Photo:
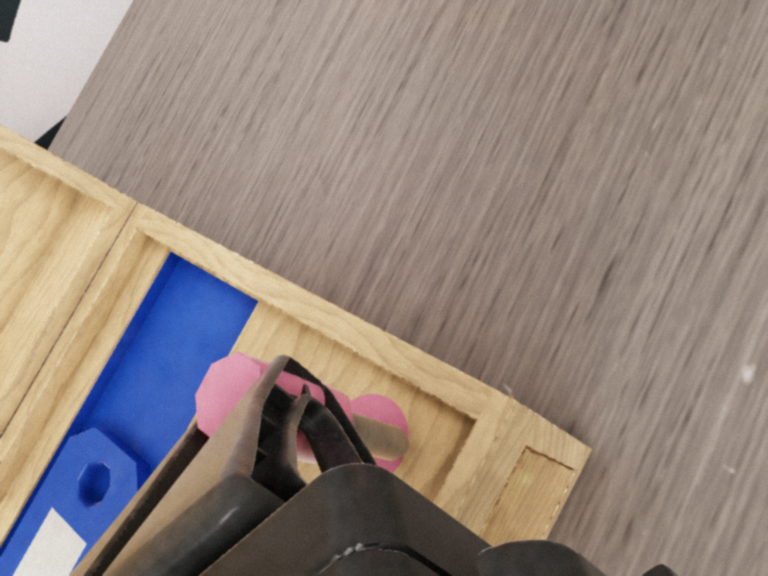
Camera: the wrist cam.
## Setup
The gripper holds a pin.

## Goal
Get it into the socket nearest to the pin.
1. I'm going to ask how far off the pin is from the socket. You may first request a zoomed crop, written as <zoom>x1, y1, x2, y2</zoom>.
<zoom>320, 366, 530, 576</zoom>
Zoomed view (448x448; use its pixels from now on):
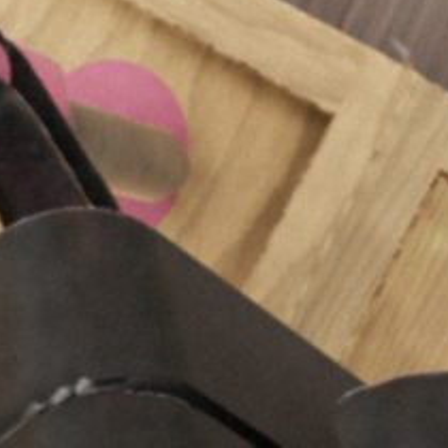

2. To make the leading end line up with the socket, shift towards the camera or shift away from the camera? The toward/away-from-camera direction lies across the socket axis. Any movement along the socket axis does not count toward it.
away

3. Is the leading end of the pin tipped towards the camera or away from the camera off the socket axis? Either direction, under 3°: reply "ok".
towards
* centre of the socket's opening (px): (102, 153)
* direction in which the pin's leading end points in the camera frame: [0.51, 0.31, 0.80]
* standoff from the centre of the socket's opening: 1 mm
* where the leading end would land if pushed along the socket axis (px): (176, 171)
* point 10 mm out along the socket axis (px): (60, 140)
